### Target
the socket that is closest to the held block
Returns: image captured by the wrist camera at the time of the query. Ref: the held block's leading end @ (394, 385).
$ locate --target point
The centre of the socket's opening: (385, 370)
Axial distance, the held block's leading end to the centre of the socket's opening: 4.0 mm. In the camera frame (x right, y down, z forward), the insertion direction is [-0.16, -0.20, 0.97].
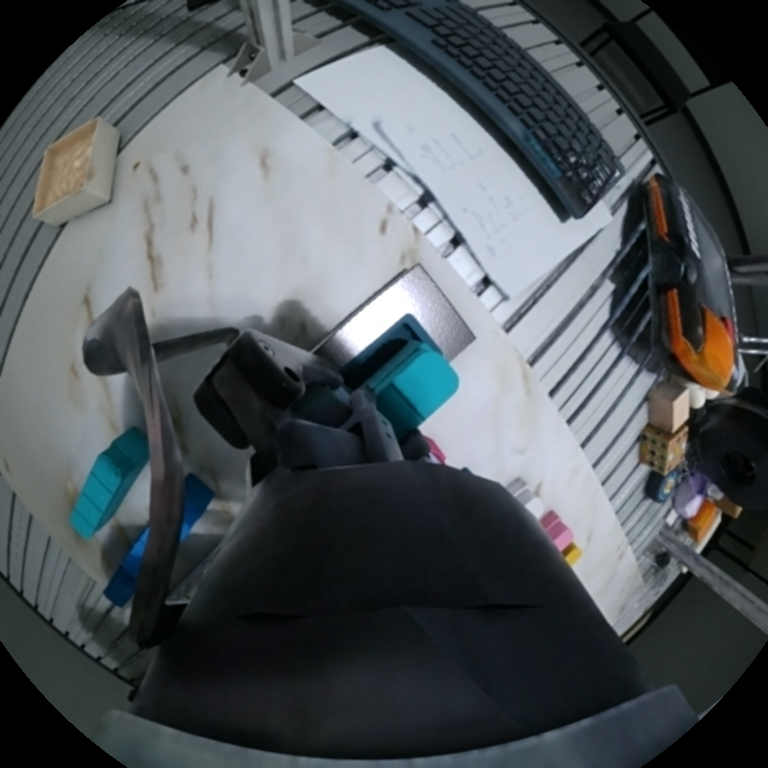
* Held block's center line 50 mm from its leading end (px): (406, 399)
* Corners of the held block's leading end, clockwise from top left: (345, 399), (413, 337), (442, 371), (376, 431)
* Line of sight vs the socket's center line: 13°
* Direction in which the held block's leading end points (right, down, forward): [-0.10, -0.16, 0.98]
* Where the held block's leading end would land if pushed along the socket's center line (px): (393, 384)
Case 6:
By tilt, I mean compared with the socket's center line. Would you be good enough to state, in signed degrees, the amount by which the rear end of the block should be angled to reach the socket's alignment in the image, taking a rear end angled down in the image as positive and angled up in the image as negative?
+3°
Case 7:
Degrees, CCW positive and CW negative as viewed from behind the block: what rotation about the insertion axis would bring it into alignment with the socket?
-2°
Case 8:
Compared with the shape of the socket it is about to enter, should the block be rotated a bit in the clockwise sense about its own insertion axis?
Yes
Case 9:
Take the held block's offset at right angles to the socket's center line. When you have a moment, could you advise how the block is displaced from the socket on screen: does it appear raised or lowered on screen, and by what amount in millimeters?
Lowered, 10.2 mm
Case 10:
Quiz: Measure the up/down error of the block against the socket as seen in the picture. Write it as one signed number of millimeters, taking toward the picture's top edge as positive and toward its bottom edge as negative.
-10.2 mm
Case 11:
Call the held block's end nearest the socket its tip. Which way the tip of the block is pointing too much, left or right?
It points too much to the right.
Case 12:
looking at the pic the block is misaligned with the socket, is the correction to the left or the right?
to the left
